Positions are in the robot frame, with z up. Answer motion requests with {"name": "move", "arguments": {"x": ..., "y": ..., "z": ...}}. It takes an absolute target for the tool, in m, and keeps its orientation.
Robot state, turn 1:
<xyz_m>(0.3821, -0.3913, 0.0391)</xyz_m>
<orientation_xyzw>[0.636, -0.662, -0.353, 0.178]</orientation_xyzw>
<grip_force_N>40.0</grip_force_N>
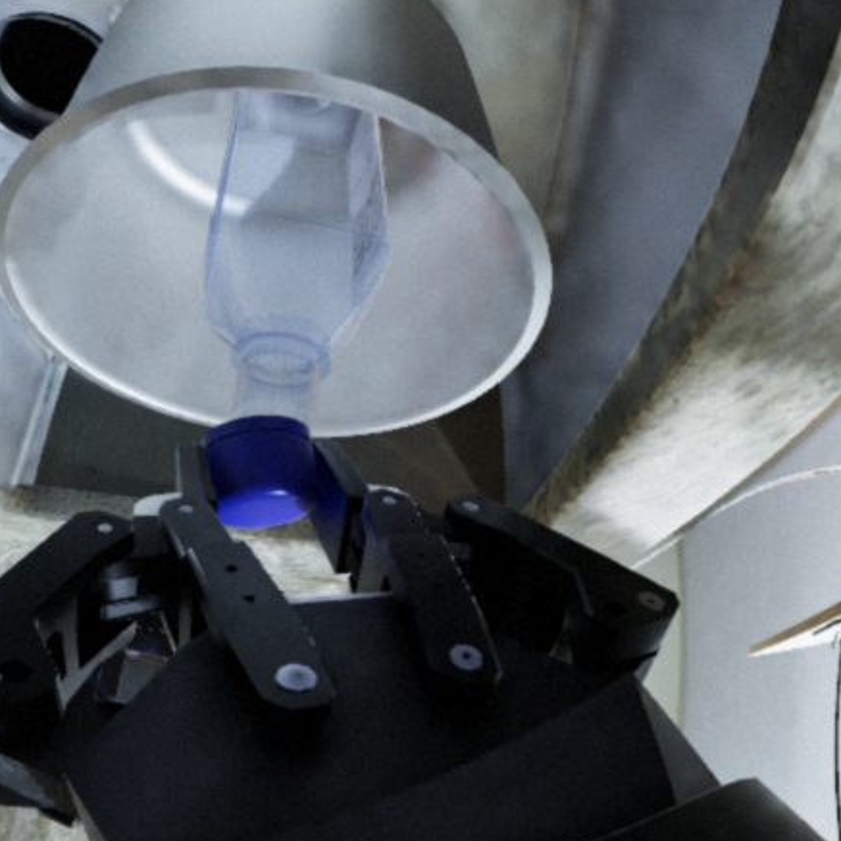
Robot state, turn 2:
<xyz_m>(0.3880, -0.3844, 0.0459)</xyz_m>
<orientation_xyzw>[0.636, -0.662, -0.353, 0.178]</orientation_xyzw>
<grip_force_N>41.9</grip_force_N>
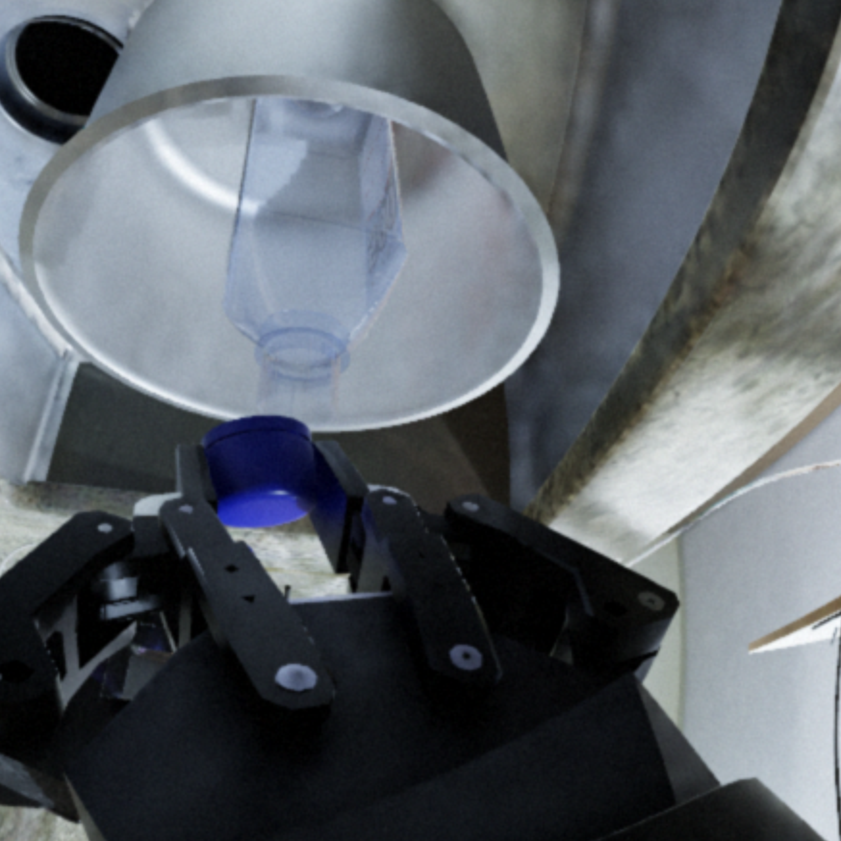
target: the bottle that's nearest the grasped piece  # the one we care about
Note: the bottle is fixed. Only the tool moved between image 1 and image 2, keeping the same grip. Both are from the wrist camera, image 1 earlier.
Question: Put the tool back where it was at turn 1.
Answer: {"name": "move", "arguments": {"x": 0.3821, "y": -0.3913, "z": 0.0391}}
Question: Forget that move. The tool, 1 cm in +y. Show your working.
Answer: Now at (0.3880, -0.3844, 0.0459)
Move by (0.0000, 0.0100, 0.0000)
x: 0.3880 + 0.0000 = 0.3880
y: -0.3844 + 0.0100 = -0.3744
z: 0.0459 + 0.0000 = 0.0459
Answer: {"name": "move", "arguments": {"x": 0.3880, "y": -0.3744, "z": 0.0459}}
